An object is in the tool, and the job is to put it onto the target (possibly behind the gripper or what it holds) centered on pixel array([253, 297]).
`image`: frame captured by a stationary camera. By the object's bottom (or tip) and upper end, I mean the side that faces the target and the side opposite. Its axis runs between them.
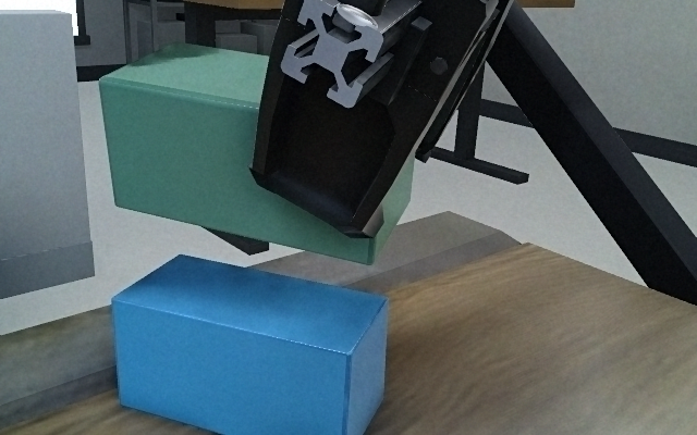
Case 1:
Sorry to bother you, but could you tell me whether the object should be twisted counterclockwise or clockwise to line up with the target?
Clockwise
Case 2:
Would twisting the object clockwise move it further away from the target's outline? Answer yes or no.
No
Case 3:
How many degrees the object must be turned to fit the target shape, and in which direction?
1.7° clockwise
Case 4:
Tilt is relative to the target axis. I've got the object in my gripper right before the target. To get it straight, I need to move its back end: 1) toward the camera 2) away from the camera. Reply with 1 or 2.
2
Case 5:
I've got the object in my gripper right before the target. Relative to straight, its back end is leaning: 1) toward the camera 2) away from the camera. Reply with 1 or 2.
1
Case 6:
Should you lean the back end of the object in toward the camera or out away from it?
away
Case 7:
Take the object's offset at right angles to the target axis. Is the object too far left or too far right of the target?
right
